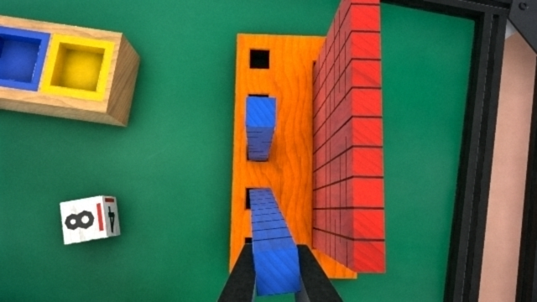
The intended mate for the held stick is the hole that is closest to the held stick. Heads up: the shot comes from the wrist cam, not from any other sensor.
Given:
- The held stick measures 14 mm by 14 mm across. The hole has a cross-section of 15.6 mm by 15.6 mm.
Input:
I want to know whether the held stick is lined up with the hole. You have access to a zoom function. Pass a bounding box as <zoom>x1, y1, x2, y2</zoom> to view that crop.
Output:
<zoom>220, 140, 320, 240</zoom>
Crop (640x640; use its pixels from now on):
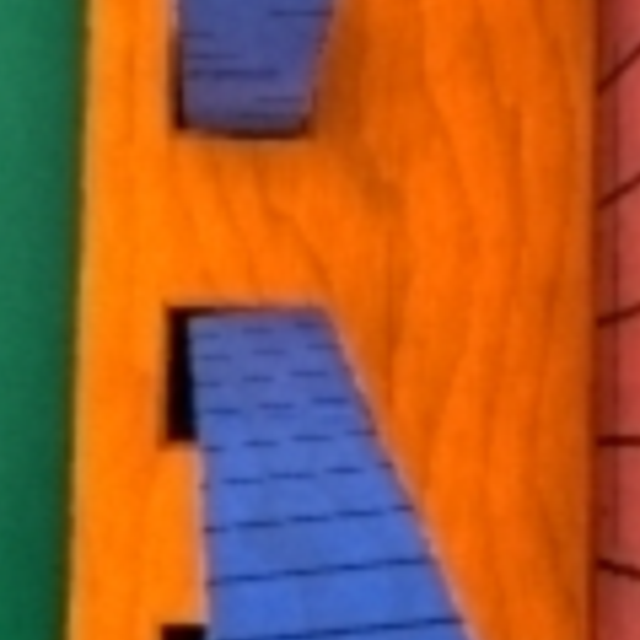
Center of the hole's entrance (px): (234, 374)
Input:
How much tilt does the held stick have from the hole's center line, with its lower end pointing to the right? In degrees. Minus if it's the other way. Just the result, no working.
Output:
-1.2
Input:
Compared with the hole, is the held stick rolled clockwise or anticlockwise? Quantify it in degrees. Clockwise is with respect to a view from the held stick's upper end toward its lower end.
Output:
Anticlockwise, 6.8 degrees
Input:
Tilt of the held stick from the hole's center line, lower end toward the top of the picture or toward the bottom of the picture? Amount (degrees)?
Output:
Up, 11.0 degrees
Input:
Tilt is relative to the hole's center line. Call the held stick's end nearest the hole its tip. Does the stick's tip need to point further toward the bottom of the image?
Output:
Yes
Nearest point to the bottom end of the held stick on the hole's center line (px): (235, 365)
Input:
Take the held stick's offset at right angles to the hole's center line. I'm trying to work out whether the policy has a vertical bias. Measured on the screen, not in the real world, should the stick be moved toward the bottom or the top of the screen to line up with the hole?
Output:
Top
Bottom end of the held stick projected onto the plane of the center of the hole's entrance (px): (259, 385)
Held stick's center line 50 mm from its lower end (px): (285, 476)
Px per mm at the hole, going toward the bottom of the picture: 8.7
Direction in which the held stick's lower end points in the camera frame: [-0.06, -0.04, 1.00]
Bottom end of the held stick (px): (263, 377)
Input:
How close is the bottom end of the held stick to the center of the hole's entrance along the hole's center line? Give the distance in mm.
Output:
Hard to tell from nearly end-on: probably 23 to 54 mm. A look from the side would help.
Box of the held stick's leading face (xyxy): [189, 303, 337, 452]
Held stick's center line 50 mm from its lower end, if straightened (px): (273, 360)
